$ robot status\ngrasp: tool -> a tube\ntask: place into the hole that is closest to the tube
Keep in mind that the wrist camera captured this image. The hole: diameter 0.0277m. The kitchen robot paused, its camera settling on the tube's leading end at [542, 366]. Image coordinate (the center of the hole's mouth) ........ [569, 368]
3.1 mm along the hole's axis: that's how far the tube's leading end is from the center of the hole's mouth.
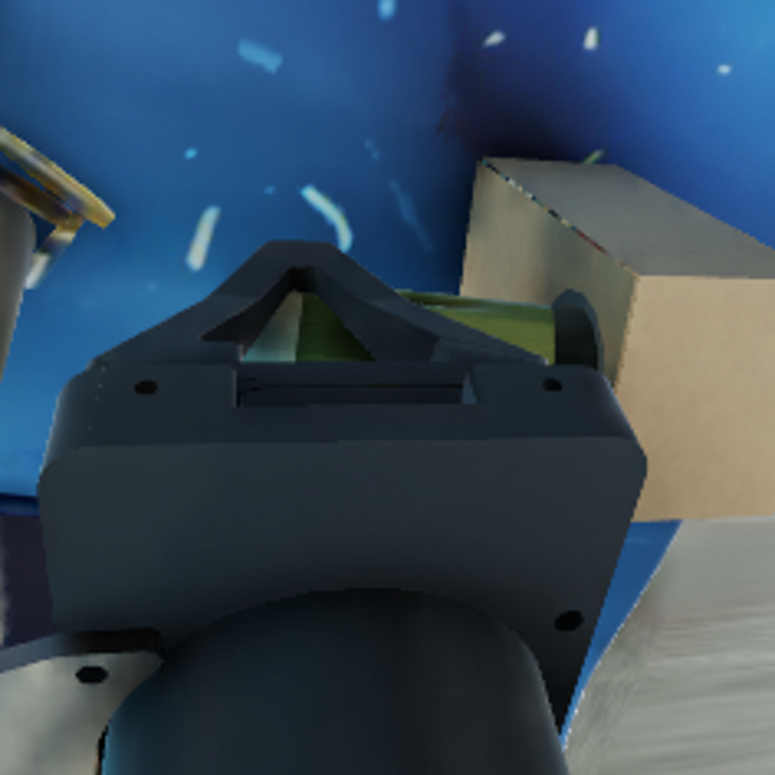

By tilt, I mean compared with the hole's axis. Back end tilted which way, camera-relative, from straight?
Away from the camera.

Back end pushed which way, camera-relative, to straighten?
Toward the camera.

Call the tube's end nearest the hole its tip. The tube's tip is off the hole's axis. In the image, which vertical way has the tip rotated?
Down

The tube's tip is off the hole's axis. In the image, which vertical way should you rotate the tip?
Up

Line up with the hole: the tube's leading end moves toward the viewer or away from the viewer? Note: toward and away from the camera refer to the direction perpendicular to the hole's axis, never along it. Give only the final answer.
toward

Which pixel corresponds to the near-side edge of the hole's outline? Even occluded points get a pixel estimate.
[599, 368]

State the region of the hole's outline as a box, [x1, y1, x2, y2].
[543, 302, 599, 436]

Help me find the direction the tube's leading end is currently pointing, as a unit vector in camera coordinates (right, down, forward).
[0.99, 0.10, 0.05]

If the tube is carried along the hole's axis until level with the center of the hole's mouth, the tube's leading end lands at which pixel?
[556, 366]

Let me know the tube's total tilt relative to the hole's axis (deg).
13.9
